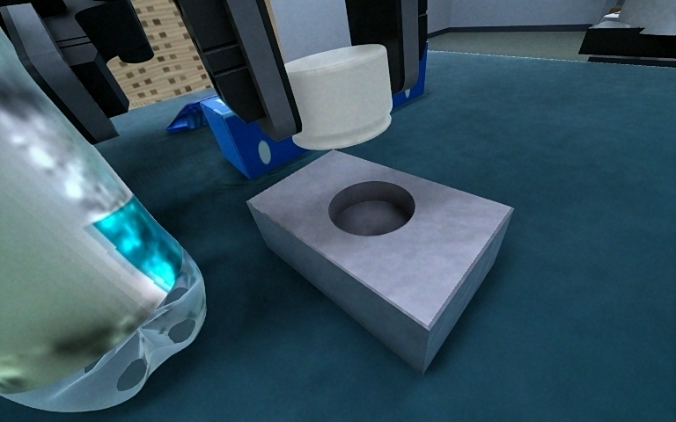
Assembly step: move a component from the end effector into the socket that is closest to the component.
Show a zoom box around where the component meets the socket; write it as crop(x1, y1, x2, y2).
crop(200, 0, 520, 320)
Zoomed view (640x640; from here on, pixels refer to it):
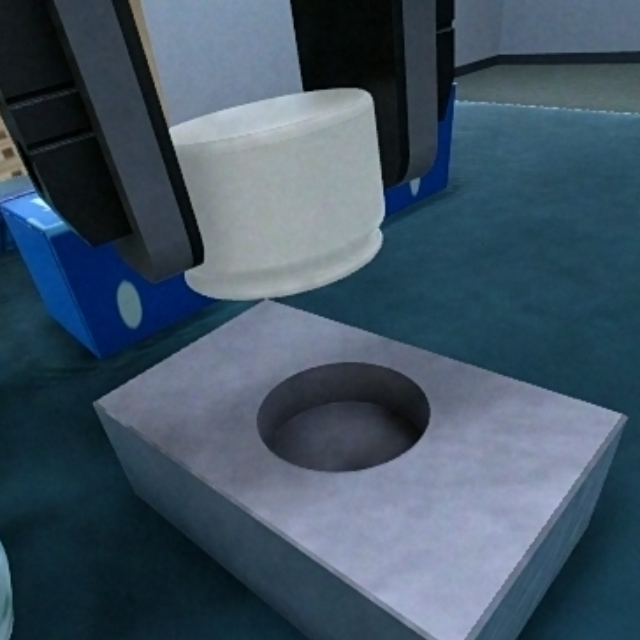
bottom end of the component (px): (281, 255)
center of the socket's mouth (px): (341, 410)
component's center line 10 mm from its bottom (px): (268, 186)
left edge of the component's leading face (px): (186, 273)
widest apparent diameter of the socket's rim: 174 px
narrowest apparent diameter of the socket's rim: 109 px
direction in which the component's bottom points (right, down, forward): [0.19, 0.77, 0.60]
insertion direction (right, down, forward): [0.15, 0.76, 0.63]
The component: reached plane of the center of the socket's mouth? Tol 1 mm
no
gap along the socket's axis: 33.1 mm
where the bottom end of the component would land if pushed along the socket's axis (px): (306, 421)
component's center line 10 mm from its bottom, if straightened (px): (271, 186)
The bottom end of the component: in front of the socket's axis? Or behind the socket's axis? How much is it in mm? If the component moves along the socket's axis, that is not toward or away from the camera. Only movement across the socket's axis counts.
in front, 2.2 mm
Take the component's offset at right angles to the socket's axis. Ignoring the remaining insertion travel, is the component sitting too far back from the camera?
No.
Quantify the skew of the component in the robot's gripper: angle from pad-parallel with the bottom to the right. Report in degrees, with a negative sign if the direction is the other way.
0
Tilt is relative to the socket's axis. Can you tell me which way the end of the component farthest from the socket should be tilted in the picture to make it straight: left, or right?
Right
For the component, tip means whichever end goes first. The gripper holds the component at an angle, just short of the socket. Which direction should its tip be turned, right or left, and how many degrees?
Left, 2 degrees
